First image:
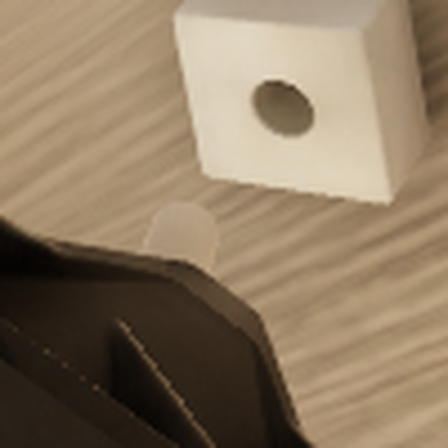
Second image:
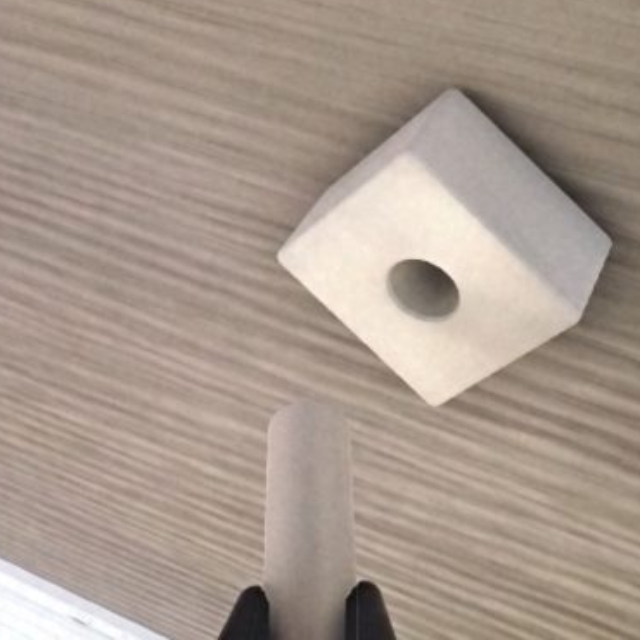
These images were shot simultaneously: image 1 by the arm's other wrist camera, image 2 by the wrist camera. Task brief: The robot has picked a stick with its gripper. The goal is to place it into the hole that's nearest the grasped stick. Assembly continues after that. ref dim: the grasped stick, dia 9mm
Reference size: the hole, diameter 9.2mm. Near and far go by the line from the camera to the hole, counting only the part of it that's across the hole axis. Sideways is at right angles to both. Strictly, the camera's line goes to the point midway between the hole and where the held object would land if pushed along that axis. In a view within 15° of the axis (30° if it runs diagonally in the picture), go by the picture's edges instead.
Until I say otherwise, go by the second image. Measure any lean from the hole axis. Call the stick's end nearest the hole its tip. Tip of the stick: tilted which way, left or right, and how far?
24° to the left

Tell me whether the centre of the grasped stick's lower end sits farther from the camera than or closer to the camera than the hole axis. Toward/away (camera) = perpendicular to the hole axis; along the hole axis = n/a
Farther

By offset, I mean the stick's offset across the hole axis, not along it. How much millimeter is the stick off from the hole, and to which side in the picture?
3 mm to the left
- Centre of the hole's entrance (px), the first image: [281, 110]
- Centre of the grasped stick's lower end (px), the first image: [185, 232]
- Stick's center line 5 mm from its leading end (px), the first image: [179, 248]
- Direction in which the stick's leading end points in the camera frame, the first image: [0.16, -0.25, 0.95]
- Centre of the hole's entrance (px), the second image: [421, 292]
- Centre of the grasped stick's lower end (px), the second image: [309, 426]
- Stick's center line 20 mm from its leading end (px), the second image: [309, 585]
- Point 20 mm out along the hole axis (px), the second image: [358, 397]
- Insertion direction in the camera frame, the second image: [0.46, -0.56, 0.69]
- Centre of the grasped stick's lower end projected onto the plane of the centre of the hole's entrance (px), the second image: [398, 285]
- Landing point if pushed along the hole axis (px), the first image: [267, 119]
